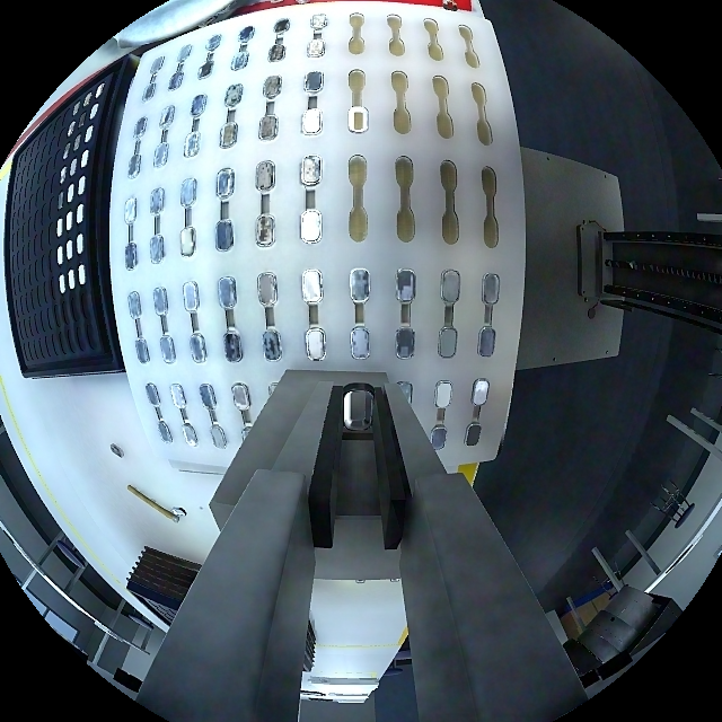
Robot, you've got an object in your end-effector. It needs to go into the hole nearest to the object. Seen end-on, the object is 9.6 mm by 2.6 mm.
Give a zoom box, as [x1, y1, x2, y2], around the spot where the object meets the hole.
[290, 370, 410, 490]
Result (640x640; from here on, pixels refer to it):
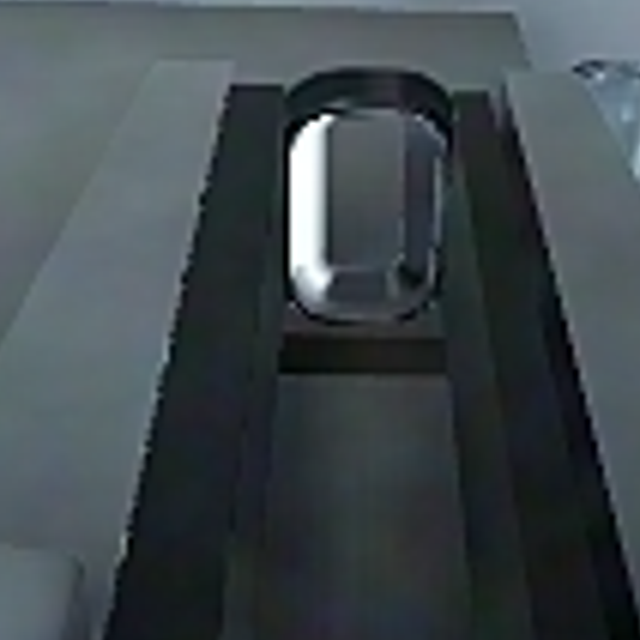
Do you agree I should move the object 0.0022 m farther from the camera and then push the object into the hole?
No. That move goes the wrong way. Swing the object's back end 11 degrees farther from the camera, pivoting on its leading end. Shift the object 0.0022 m closer to the camera. Then slide it straight in.
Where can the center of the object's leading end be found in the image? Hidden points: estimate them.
x=361, y=316
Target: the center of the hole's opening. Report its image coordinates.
x=357, y=355
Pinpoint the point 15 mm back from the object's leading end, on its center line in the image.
x=368, y=94
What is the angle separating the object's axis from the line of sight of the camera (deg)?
47 degrees
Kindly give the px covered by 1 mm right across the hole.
18.4
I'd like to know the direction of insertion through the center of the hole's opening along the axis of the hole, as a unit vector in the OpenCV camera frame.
[-0.04, 0.95, 0.31]
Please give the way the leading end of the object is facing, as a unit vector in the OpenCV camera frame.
[-0.03, 0.88, 0.48]
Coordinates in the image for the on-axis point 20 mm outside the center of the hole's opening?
x=370, y=13
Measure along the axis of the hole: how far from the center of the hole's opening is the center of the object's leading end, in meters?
0.0012 m
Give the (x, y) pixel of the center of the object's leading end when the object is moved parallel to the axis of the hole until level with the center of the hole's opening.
x=360, y=334
